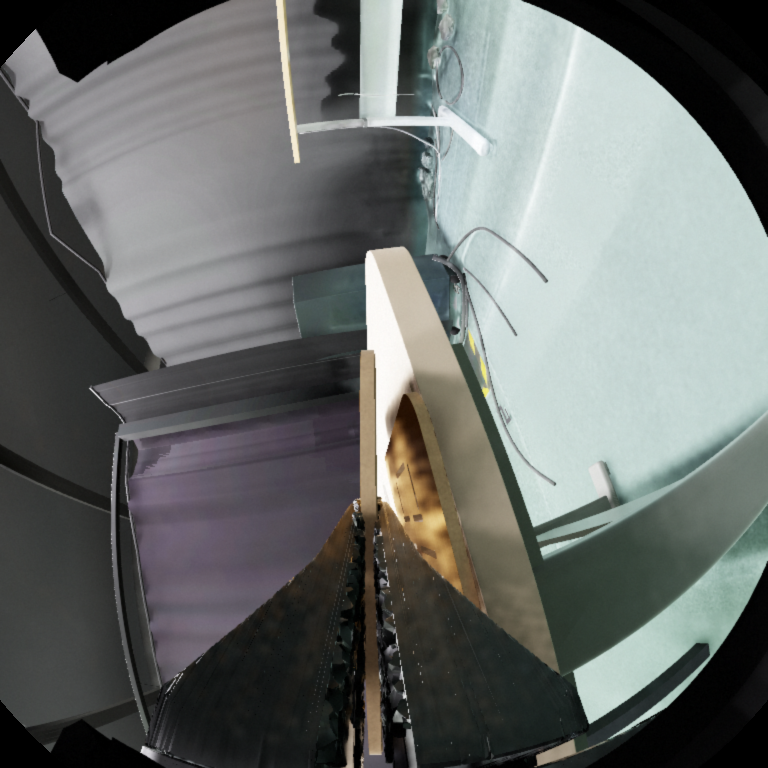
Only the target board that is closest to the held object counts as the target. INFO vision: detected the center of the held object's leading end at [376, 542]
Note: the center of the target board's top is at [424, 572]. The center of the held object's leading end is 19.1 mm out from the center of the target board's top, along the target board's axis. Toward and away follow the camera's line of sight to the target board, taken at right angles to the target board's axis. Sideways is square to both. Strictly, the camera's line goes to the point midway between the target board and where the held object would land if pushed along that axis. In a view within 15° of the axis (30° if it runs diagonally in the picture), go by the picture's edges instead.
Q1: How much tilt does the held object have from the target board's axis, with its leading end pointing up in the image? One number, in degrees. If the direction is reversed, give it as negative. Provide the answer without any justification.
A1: -12
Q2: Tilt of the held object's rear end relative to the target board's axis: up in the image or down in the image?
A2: Up
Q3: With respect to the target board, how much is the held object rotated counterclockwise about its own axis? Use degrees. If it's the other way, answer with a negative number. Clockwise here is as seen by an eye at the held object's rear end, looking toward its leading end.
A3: -9
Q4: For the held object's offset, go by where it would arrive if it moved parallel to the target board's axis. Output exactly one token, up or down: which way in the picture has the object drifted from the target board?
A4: up
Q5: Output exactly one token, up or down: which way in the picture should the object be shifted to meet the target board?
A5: down
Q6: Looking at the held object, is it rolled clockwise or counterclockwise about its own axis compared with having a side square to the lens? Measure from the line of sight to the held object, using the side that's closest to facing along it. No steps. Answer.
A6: Clockwise
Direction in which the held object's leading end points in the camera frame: [1.00, -0.01, 0.03]
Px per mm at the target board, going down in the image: 2.0
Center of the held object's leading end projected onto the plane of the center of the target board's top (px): [417, 532]
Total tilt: 12°
